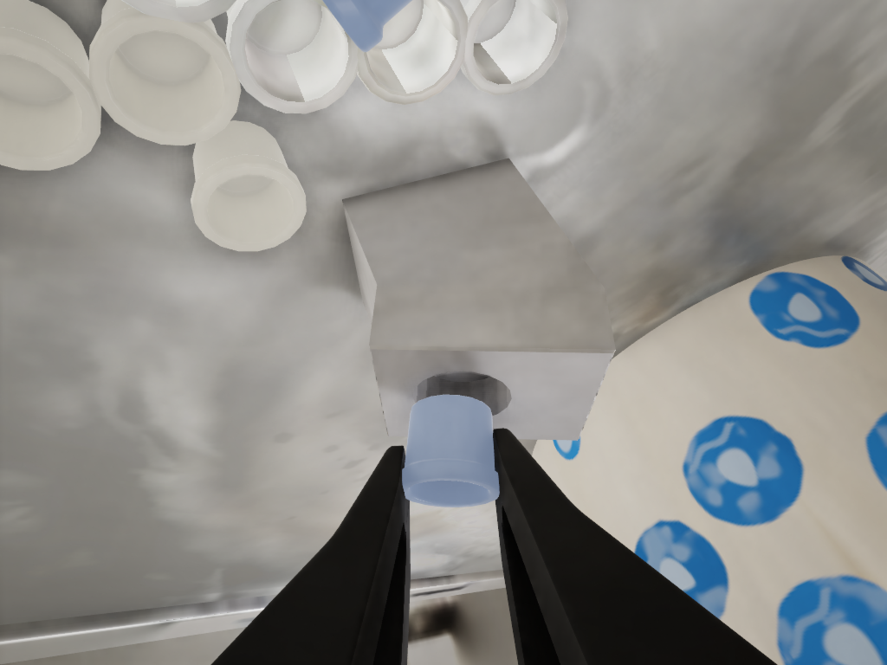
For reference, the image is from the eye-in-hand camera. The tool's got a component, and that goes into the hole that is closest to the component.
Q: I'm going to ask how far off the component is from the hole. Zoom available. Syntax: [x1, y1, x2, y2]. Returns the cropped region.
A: [360, 340, 560, 540]
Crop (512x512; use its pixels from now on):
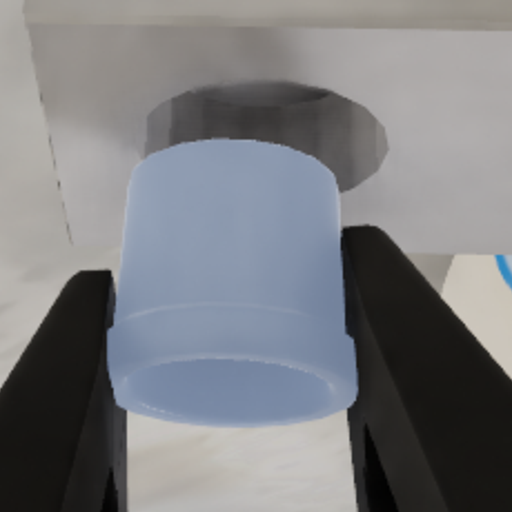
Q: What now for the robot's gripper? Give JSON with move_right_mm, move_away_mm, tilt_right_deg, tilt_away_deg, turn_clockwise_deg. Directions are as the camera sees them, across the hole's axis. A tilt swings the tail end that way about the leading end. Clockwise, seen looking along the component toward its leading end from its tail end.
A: {"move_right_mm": 2.2, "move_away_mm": 0.1, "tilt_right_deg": 0, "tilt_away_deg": -4, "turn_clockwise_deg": 0}
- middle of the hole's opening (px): [261, 147]
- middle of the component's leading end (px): [233, 182]
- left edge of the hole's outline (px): [134, 144]
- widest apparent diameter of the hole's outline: 255 px
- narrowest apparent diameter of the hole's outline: 125 px
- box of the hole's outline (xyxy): [134, 80, 389, 205]
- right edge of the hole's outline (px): [389, 150]
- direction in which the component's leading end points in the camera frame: [0.03, -0.84, 0.54]
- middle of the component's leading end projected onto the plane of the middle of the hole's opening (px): [234, 146]
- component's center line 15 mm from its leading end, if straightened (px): [229, 361]
